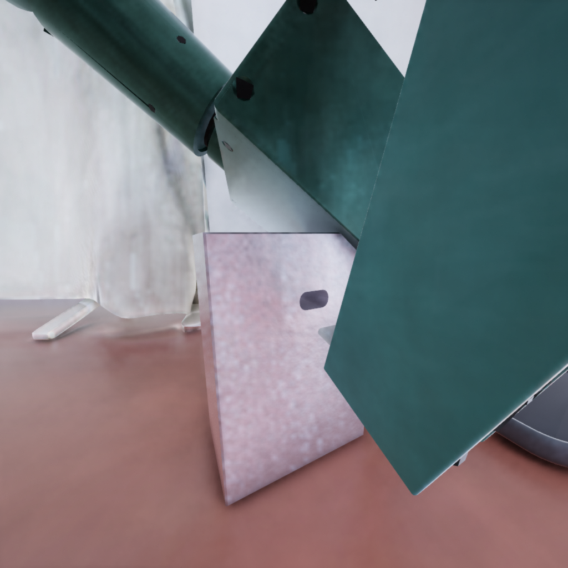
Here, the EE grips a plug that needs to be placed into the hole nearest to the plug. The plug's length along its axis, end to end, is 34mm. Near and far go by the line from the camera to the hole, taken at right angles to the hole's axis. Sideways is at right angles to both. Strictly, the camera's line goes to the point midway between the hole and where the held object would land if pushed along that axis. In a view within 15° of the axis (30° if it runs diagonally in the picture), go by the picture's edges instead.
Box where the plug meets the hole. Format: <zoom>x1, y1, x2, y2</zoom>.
<zoom>270, 250, 370, 350</zoom>
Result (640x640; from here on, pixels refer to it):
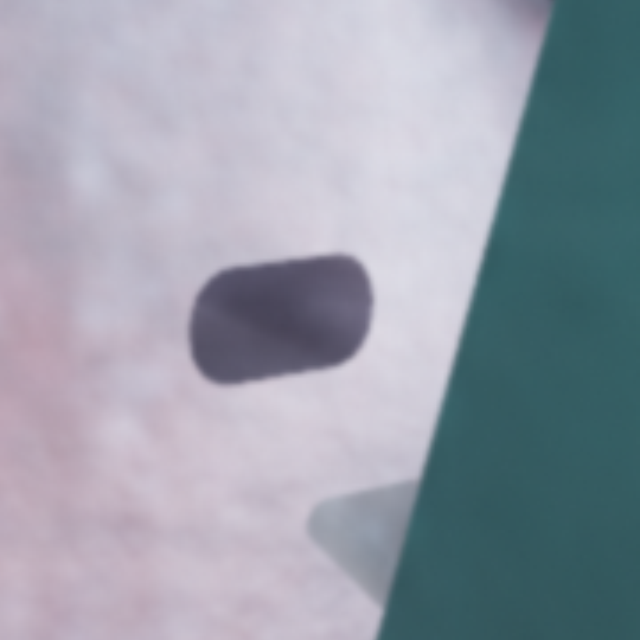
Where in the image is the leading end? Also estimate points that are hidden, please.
(375, 505)
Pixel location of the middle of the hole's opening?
(284, 318)
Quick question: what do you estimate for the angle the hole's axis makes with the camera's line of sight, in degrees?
37°
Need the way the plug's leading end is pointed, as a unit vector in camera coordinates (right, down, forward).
[-0.43, -0.38, 0.82]
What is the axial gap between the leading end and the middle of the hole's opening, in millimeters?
10.8 mm
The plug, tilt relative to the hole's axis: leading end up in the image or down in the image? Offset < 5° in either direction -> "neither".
up
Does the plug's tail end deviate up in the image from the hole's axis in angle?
no
